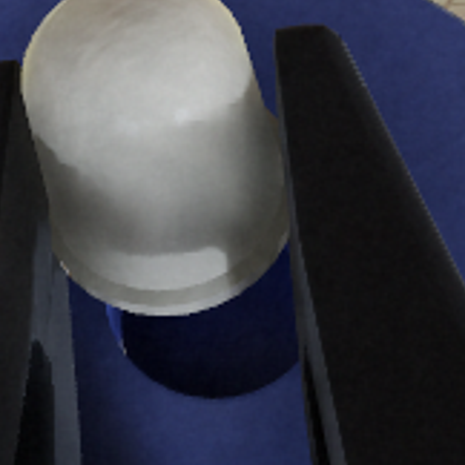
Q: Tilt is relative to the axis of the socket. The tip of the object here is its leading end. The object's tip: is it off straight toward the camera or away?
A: Toward, by 6.9°.
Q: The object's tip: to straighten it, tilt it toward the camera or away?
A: Away, by 6.9°.
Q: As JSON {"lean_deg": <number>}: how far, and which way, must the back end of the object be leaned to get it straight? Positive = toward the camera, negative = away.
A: {"lean_deg": 6.9}
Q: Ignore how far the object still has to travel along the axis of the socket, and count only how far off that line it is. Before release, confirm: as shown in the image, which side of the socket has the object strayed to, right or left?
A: Left
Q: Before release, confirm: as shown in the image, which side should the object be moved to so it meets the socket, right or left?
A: Right
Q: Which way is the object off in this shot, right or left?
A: It's off to the left.
